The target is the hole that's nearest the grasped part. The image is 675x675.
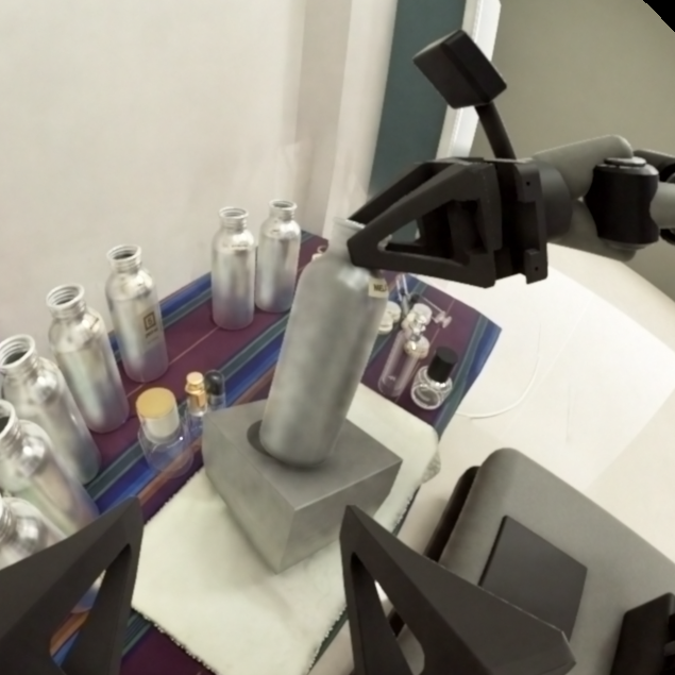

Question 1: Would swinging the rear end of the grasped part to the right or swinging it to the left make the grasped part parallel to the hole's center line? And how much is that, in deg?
6° left
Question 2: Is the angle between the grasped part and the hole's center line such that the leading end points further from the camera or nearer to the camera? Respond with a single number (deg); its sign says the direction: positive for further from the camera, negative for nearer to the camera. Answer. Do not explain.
1
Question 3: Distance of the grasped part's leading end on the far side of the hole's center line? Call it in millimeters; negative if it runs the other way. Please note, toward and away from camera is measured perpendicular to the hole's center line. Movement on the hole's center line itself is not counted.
-10.0
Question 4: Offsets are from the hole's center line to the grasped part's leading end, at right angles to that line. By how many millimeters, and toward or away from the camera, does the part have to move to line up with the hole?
10.0 mm away from the camera.
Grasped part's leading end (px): (295, 442)
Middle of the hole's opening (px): (283, 437)
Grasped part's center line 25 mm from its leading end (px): (305, 413)
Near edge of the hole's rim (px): (278, 459)
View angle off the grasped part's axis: 55°
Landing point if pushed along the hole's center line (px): (294, 447)
